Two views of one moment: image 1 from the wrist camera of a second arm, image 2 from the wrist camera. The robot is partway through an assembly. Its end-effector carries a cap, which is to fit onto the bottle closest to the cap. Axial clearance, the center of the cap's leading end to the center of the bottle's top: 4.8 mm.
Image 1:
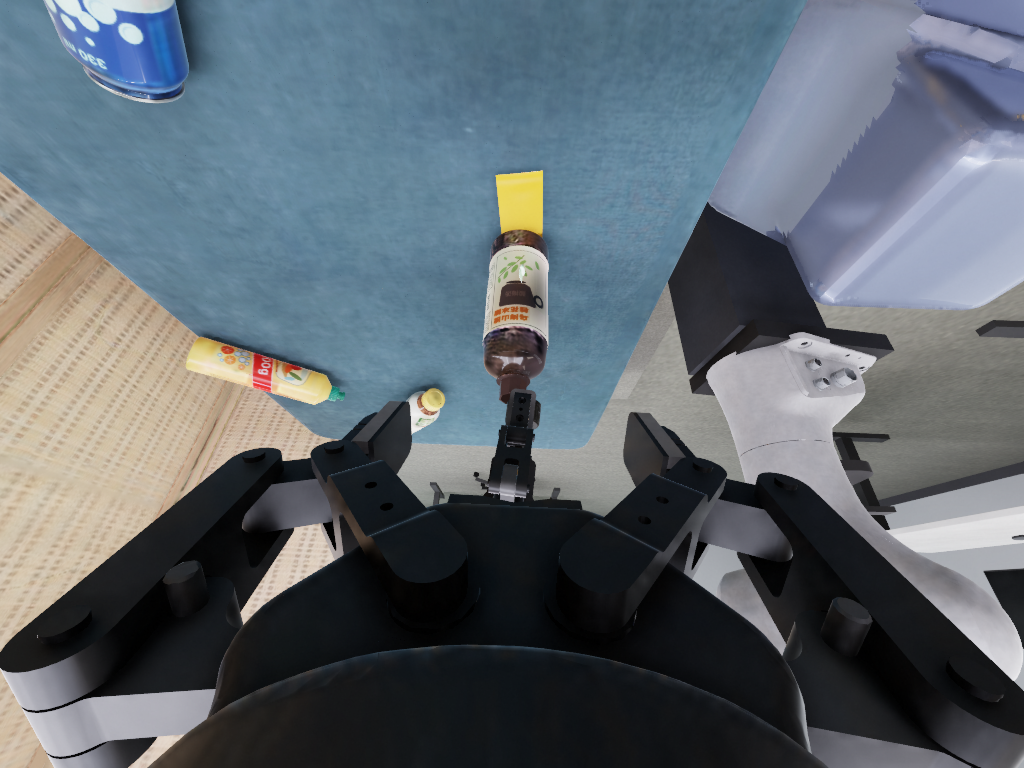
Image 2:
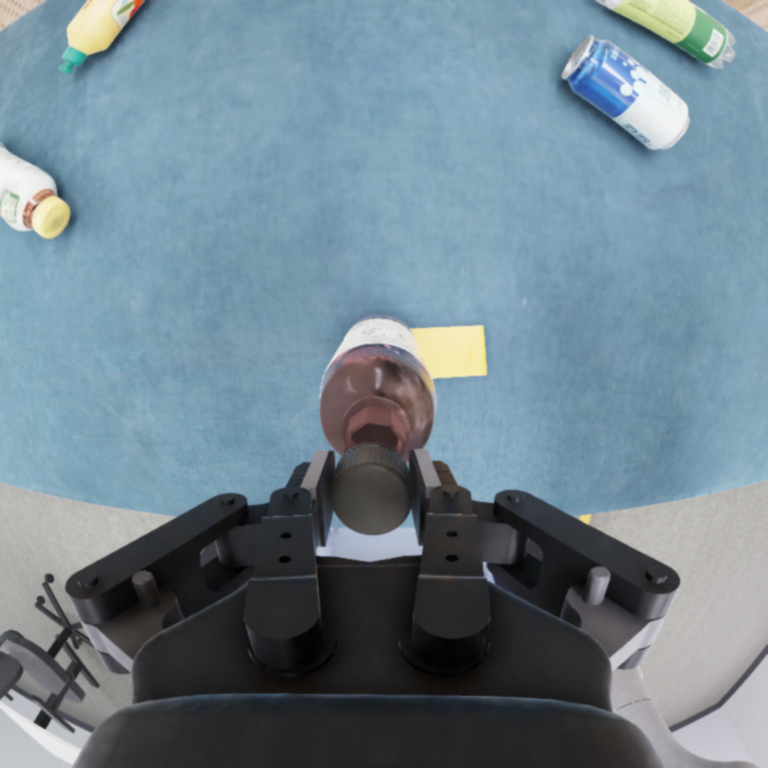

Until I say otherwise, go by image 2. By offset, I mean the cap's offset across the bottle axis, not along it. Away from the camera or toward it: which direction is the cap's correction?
Toward the camera.
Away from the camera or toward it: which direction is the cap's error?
Away from the camera.
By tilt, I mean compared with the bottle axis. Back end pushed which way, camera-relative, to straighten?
Away from the camera.
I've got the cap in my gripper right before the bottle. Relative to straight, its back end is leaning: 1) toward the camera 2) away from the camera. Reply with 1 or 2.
1
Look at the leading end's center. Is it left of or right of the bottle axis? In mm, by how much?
Left, 0.3 mm
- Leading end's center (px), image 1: (524, 404)
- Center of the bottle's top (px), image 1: (512, 399)
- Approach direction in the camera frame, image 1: [0.04, -0.87, 0.49]
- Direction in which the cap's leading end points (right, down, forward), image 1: [0.11, -0.86, 0.50]
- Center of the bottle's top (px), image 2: (374, 448)
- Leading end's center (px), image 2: (372, 478)
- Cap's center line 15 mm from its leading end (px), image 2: (371, 496)
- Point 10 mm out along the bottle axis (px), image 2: (374, 460)
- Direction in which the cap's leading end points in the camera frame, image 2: [-0.02, -0.21, 0.98]
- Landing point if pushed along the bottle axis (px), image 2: (372, 472)
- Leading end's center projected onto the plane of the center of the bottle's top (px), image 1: (524, 399)
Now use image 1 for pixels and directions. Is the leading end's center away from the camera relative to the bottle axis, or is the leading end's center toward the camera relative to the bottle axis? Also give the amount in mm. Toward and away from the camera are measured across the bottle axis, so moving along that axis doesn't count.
Away, 0.9 mm
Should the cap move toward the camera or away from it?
toward
